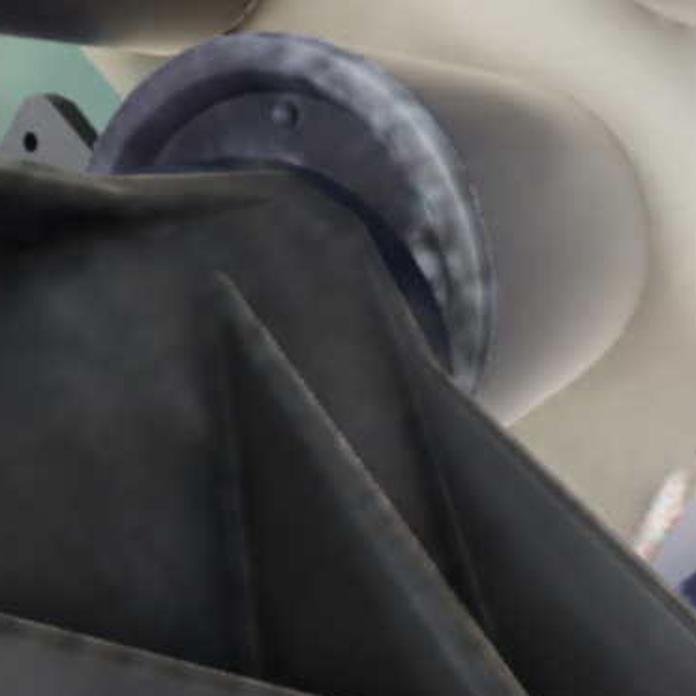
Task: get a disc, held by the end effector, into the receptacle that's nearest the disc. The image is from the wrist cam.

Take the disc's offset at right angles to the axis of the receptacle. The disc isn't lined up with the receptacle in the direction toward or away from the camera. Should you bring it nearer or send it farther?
Farther
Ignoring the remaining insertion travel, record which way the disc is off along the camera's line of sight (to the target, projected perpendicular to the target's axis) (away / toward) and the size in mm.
Toward, 1.7 mm
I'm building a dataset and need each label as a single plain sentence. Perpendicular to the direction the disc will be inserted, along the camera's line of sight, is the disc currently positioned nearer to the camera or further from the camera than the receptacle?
It is positioned nearer to the camera.
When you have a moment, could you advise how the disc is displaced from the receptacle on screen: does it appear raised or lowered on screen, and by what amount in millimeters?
Lowered, 10.1 mm
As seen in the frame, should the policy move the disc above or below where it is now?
Above
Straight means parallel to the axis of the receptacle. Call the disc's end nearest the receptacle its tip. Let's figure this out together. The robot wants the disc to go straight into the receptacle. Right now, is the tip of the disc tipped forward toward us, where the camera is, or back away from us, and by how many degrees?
Back away from us, 2.7 degrees.
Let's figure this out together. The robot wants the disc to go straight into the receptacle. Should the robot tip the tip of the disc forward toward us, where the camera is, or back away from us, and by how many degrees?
Forward toward us, 2.7 degrees.
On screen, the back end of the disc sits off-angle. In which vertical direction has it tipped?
Down
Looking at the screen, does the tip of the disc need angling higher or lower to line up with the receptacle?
Lower
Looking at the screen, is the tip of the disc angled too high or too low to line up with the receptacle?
Too high
